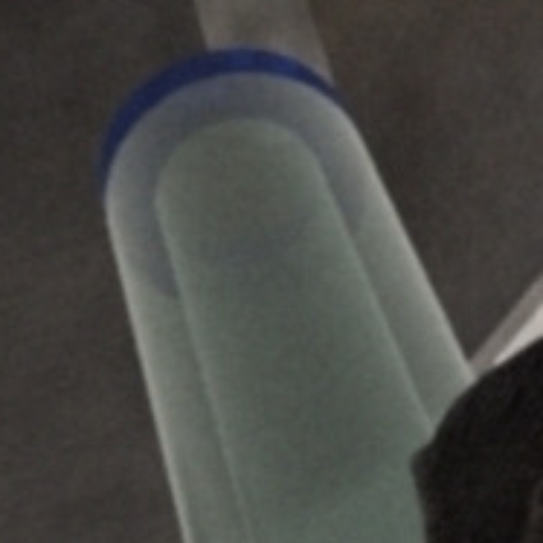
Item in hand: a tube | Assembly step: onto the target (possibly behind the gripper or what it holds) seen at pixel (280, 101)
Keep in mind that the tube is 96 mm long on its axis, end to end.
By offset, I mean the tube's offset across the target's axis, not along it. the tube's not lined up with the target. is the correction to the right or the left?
to the right

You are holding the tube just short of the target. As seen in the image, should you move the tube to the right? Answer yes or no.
Yes

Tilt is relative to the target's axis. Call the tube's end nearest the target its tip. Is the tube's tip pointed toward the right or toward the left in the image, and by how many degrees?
Toward the left, 2°

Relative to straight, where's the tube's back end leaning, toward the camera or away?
It's leaning toward the camera.

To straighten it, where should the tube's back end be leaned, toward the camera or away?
It should be leaned away from the camera.
